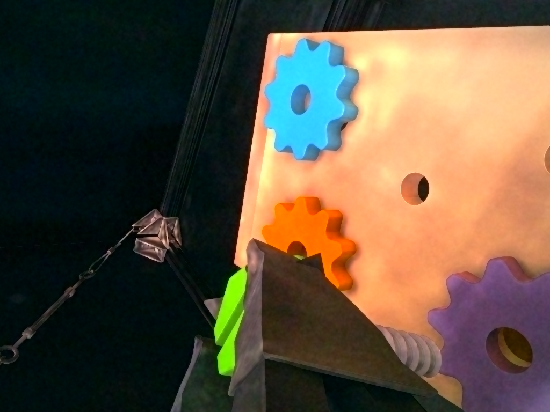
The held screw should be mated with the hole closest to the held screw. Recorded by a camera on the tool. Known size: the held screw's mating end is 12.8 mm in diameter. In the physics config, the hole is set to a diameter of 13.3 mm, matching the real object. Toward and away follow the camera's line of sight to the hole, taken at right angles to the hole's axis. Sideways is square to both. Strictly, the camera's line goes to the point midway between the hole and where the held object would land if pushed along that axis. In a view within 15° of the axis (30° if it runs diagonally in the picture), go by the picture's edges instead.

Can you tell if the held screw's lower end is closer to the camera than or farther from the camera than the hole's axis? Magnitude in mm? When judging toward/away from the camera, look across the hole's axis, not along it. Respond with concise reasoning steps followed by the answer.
Leading end at [429, 357], hole at [508, 350]
Gap along the axis ≈ 24.1 mm
Pushed straight in, it lands at [471, 340]
Its miss has a component of 26.4 px farther from the camera
Scale that way ≈ 2.96 px/mm
Offset = 26.4 / 2.96 = 8.9 mm
=> farther, 8.9 mm
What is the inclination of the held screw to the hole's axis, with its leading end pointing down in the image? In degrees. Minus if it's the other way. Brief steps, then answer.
Leading end at [429, 357]
50 mm back along its center line: [272, 323]
If it were straight, that would be at [298, 411]
The difference has a component of 93.1 px up in the image
At about 4.66 px/mm, that's 93.1 / 4.66 = 20.0 mm
Its back end leans asin(20.0 / 50) = 24° that way, so its leading end points down in the image
=> 24
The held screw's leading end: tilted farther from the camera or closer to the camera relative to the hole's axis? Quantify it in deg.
closer, 4°
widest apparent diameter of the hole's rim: 52 px
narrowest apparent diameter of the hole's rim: 40 px
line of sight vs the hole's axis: 28°
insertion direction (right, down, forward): [0.77, -0.01, 0.64]
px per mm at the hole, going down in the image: 3.8
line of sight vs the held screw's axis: 46°
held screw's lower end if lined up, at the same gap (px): [467, 369]
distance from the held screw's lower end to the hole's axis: 11.1 mm
